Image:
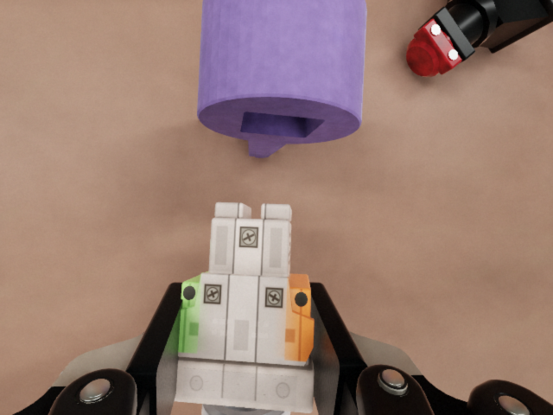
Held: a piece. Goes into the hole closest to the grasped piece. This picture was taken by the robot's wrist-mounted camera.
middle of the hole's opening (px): [278, 126]
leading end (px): [256, 205]
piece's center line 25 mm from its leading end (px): [252, 285]
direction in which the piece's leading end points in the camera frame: [0.04, -1.00, 0.08]
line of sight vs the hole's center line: 74.4 deg
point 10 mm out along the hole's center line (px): [277, 158]
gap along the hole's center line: 25.1 mm
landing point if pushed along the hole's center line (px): [259, 126]
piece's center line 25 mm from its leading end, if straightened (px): [252, 283]
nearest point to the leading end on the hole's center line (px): [275, 206]

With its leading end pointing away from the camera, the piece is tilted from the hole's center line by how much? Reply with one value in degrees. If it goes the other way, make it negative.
4.4

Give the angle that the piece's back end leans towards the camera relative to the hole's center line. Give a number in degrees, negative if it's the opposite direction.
4.4

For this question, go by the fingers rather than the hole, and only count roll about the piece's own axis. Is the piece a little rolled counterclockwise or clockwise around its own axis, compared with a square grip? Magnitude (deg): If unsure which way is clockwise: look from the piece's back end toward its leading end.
11.6 deg counterclockwise

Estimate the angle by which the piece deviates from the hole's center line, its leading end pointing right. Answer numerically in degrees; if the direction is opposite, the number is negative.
-0.3

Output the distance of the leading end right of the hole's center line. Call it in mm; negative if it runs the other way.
-6.0

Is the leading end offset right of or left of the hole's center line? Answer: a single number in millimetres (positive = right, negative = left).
-6.0

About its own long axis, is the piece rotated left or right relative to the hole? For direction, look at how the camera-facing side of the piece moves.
left

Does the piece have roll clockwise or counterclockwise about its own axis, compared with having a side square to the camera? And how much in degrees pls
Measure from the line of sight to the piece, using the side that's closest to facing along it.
8.7 deg counterclockwise
